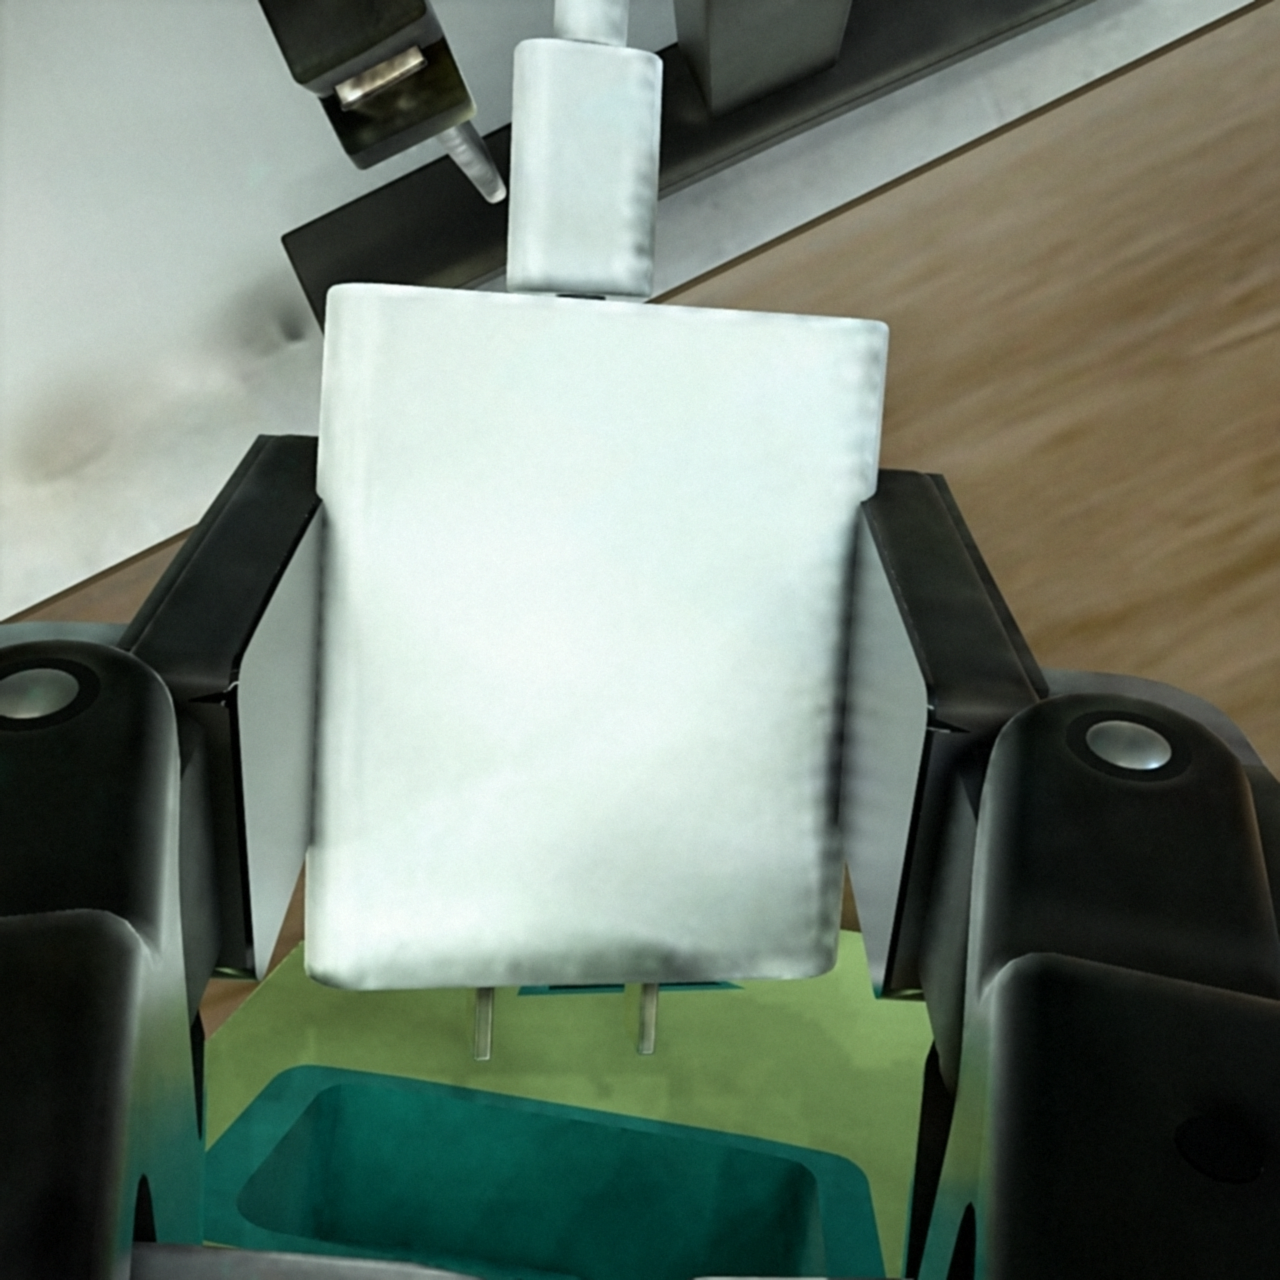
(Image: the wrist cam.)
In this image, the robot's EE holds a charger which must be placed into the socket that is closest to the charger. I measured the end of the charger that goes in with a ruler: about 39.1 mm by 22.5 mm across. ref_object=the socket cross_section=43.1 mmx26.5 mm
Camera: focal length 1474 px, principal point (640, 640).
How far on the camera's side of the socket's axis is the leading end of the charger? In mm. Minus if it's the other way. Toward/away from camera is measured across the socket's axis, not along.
-2.6
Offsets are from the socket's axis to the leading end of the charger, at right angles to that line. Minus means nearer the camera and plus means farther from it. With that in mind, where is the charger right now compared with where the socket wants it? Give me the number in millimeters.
+2.6 mm
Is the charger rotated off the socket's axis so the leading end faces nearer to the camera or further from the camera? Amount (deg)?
1 degree further
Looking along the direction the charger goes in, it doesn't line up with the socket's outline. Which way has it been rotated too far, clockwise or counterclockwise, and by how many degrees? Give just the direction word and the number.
counterclockwise 17
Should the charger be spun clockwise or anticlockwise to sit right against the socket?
clockwise
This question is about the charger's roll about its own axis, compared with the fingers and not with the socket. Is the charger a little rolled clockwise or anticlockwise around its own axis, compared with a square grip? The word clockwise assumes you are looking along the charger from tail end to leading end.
Anticlockwise
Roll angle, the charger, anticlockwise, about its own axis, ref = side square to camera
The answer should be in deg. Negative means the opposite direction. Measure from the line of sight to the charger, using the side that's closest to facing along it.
11
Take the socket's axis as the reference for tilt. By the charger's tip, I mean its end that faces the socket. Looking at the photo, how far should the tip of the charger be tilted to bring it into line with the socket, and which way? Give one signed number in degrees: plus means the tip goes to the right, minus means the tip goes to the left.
-5°
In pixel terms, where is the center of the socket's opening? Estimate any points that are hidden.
(547, 1189)
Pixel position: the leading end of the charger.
(559, 1044)
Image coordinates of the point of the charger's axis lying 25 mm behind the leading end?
(574, 729)
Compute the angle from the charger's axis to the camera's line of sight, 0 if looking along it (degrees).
67
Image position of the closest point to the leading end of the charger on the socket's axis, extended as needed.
(566, 1058)
